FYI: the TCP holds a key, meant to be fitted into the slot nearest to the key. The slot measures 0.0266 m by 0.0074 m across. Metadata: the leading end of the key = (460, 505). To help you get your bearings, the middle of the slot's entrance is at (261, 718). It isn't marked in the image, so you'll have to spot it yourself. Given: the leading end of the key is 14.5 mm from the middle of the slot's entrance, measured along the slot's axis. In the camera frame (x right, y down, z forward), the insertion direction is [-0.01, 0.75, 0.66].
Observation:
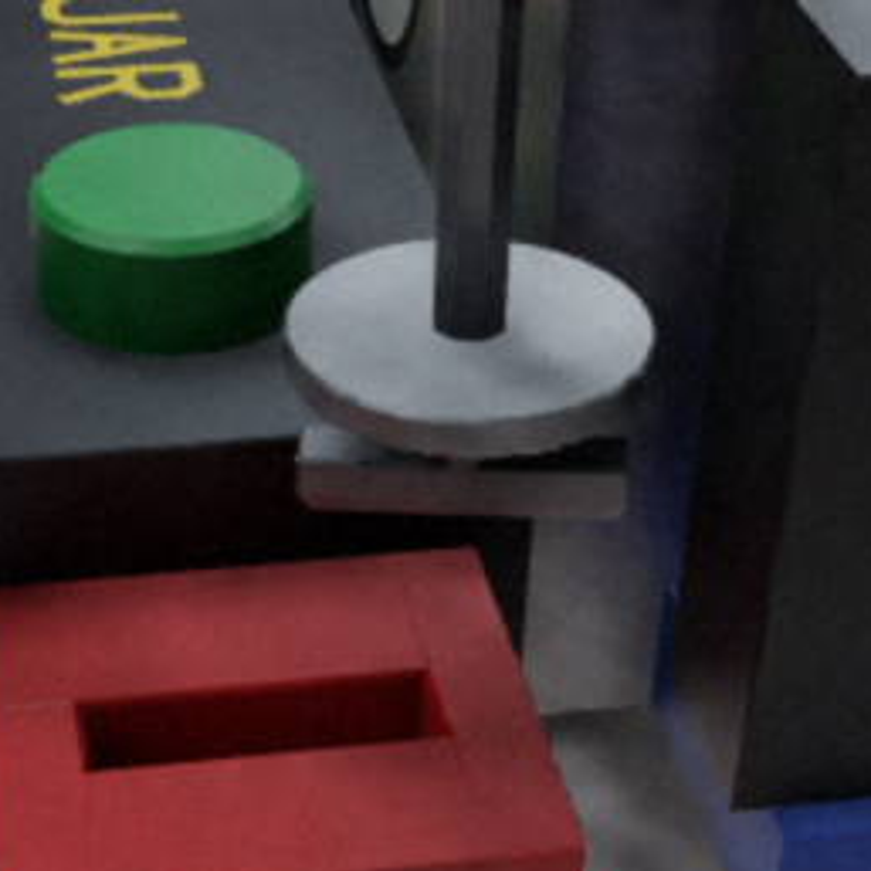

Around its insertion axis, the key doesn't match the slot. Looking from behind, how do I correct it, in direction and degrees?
Counter-clockwise by 13°

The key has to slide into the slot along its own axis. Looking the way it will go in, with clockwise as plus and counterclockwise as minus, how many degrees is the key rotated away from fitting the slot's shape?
+13°

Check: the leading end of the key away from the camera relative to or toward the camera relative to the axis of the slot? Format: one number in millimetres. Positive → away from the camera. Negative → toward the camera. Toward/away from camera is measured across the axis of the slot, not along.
7.6

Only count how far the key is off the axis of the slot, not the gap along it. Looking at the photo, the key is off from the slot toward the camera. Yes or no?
No

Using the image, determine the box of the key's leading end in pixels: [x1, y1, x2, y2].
[299, 483, 621, 528]

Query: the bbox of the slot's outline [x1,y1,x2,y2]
[79, 671, 446, 768]

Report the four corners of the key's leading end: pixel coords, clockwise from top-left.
(304, 483), (618, 494), (621, 528), (299, 516)

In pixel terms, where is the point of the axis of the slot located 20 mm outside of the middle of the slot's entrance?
(258, 494)

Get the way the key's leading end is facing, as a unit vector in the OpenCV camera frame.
[-0.01, 0.75, 0.66]

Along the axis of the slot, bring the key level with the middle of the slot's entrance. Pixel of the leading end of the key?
(451, 661)
